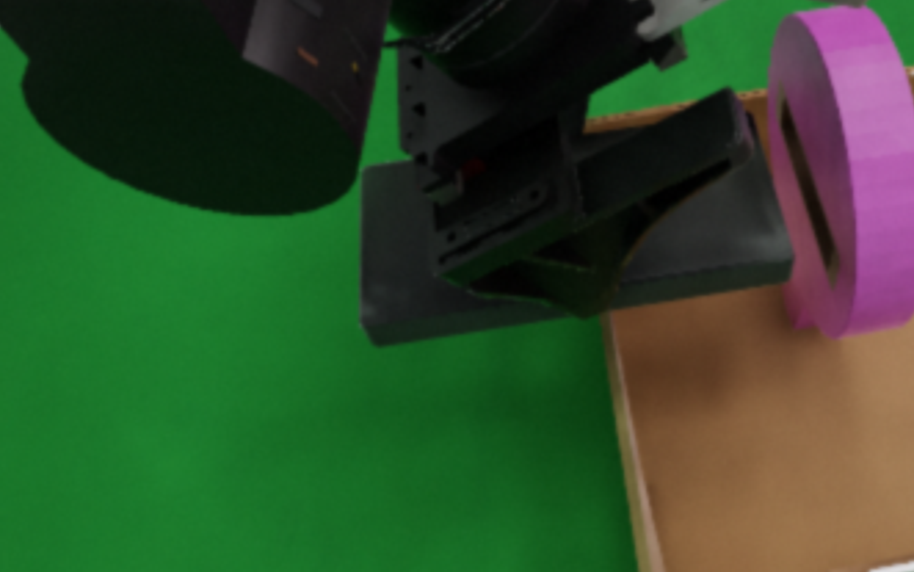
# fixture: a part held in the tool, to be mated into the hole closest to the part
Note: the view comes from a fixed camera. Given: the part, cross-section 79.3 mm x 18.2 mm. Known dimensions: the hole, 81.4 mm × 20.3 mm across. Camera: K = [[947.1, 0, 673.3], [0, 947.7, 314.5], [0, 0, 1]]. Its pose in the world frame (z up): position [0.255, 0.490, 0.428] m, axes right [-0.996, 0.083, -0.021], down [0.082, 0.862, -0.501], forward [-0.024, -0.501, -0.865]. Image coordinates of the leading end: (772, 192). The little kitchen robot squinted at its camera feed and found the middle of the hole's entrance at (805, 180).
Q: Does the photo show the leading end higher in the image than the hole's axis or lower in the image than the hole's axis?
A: lower
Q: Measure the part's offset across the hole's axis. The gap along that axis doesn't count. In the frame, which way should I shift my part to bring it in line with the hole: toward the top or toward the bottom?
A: top
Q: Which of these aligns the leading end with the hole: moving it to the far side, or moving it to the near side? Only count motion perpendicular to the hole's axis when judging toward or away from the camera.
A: far side
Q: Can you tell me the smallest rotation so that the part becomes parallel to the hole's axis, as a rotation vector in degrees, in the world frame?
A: [0, 0, 1]
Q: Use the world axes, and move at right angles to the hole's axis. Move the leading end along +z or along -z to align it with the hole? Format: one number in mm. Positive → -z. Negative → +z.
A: 10.6
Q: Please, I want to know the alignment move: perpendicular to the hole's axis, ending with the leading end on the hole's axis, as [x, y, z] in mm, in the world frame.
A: [1.1, -10.9, -10.6]
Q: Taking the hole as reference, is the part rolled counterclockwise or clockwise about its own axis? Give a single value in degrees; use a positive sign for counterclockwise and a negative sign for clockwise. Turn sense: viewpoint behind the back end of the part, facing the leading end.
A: 2
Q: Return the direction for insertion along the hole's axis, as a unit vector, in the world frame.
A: [-1.00, -0.10, 0.00]
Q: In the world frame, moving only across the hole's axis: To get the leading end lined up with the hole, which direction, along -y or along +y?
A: -y
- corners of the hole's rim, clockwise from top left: (783, 93), (834, 245), (828, 274), (780, 125)
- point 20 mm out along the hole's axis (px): (758, 188)
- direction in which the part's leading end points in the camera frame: [0.99, -0.16, 0.07]
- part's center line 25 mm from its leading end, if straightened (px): (711, 202)
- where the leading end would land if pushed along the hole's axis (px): (814, 185)
